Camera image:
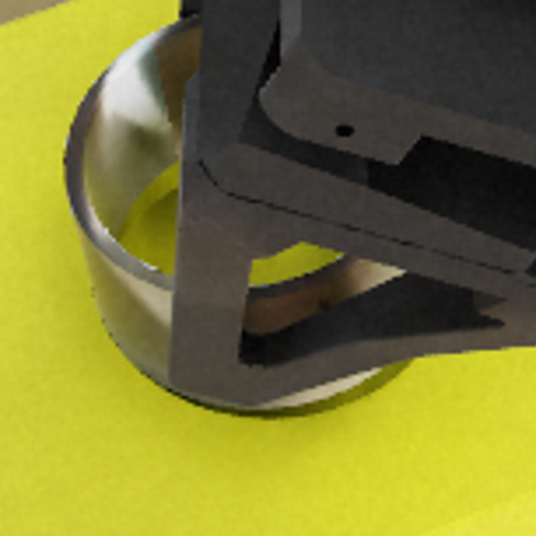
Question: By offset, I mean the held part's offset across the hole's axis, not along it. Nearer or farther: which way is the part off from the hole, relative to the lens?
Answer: Nearer

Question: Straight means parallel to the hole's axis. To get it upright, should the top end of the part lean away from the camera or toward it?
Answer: toward

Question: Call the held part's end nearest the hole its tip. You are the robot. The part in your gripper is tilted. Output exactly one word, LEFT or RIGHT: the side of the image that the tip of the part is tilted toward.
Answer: RIGHT

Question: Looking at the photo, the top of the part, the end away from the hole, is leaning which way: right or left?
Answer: left
